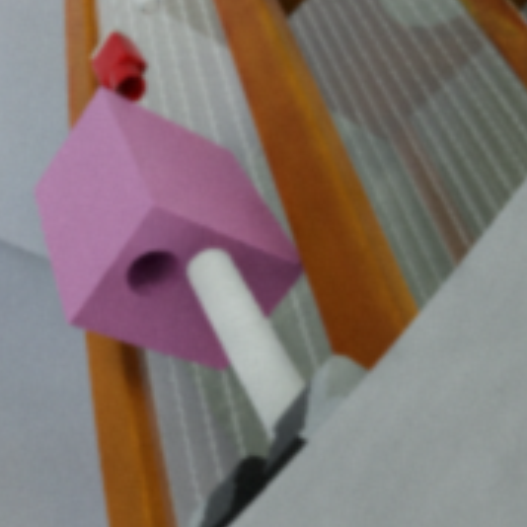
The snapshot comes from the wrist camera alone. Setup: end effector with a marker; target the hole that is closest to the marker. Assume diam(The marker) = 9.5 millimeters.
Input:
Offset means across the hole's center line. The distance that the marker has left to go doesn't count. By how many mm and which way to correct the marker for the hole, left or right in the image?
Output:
11 mm left

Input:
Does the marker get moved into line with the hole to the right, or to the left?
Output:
left

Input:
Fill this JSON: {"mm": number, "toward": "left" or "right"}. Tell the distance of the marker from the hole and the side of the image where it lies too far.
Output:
{"mm": 11, "toward": "right"}

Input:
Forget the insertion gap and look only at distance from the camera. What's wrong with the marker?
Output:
Too close to the camera.

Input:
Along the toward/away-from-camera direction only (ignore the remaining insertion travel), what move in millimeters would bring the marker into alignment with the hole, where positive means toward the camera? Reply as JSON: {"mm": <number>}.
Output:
{"mm": -1}

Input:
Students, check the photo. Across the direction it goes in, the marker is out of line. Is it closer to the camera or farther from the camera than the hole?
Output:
Closer
